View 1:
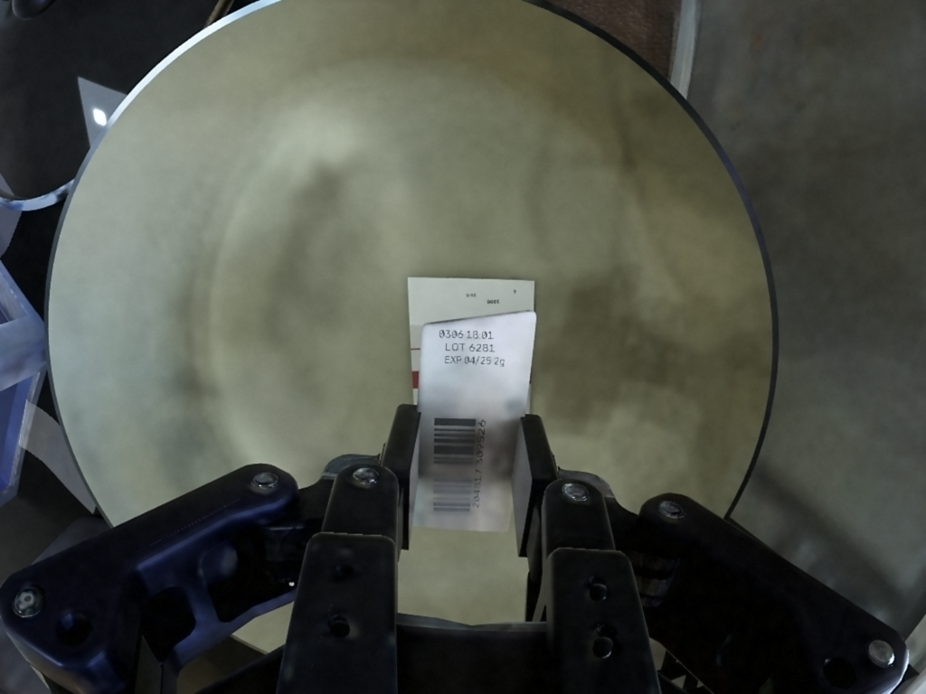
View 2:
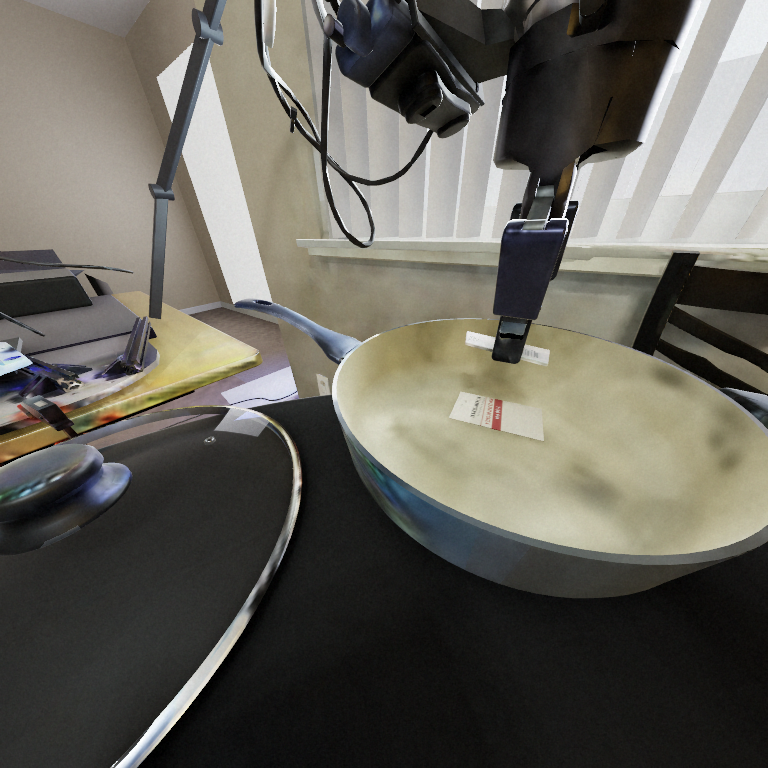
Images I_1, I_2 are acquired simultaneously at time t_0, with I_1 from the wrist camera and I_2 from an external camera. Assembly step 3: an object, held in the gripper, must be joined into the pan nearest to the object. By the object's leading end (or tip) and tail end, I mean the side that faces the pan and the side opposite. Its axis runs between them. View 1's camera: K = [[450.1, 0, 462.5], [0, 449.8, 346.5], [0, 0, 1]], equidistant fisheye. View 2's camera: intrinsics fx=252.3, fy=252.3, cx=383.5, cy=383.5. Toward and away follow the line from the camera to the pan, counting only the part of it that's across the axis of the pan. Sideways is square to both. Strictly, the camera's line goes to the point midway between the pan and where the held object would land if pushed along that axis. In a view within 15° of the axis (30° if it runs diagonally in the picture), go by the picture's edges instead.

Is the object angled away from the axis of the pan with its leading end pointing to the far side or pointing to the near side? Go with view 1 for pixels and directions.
near side

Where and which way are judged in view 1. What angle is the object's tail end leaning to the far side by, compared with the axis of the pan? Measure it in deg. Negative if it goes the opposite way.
+5.0

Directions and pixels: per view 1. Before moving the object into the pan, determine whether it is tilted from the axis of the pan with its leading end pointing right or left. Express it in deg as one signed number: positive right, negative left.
-1.0

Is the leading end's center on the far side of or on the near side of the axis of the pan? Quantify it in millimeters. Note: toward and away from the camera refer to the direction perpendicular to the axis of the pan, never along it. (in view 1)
9.6 mm to the near side
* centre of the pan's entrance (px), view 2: [504, 371]
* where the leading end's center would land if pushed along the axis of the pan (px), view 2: [501, 356]
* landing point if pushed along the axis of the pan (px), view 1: [466, 421]
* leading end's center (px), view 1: [466, 431]
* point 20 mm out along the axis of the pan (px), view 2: [510, 348]
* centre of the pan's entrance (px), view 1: [370, 433]
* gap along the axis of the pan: 7.3 mm
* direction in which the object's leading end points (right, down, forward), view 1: [-0.02, -0.35, 0.94]
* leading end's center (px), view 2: [503, 348]
